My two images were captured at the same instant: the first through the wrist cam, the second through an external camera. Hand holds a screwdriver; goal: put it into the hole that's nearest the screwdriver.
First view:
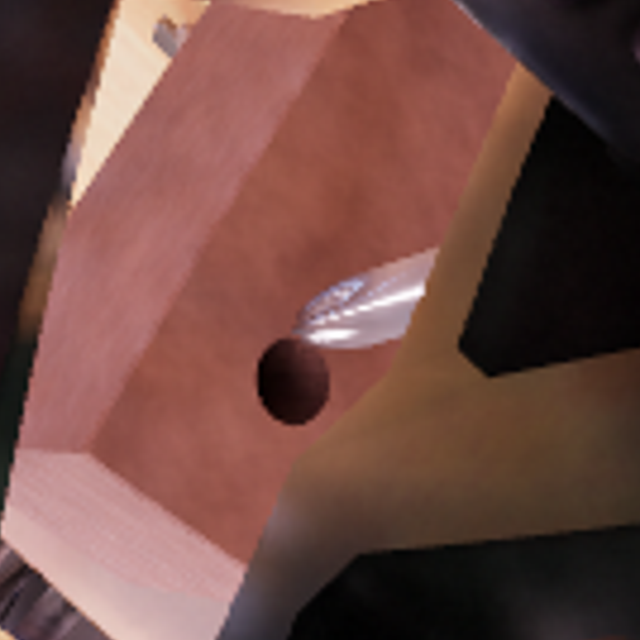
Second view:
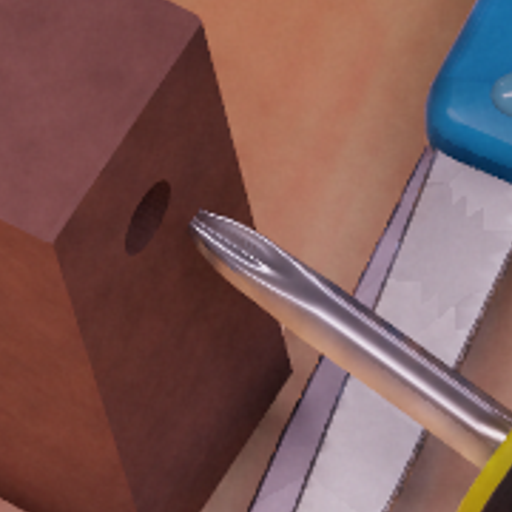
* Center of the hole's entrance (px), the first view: (293, 381)
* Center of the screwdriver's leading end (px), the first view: (302, 328)
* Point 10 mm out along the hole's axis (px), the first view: (358, 378)
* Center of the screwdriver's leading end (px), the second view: (193, 220)
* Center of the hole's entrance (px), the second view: (147, 218)
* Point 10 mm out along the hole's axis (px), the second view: (236, 262)
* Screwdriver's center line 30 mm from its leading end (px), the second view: (447, 406)
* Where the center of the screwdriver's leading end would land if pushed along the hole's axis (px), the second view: (169, 208)
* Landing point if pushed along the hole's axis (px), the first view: (285, 330)
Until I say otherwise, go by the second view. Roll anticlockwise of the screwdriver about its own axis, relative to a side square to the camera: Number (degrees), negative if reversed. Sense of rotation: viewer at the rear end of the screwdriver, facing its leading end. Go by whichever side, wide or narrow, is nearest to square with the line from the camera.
-18
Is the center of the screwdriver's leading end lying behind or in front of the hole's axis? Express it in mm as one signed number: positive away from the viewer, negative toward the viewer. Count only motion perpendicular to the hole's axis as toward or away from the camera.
4.3
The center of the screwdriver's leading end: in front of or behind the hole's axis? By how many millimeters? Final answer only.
Behind, 4.3 mm
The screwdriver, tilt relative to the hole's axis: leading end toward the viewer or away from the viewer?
Toward
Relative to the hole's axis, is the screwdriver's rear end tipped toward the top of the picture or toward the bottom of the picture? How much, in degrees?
Down, 10 degrees
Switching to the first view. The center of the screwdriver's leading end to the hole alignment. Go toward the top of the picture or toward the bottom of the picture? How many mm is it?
Down, 4.6 mm
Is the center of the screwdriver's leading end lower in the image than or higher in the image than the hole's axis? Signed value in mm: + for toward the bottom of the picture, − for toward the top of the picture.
-4.6
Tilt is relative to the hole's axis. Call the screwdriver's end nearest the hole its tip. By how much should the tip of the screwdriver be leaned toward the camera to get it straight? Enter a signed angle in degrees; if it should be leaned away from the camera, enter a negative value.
-13°
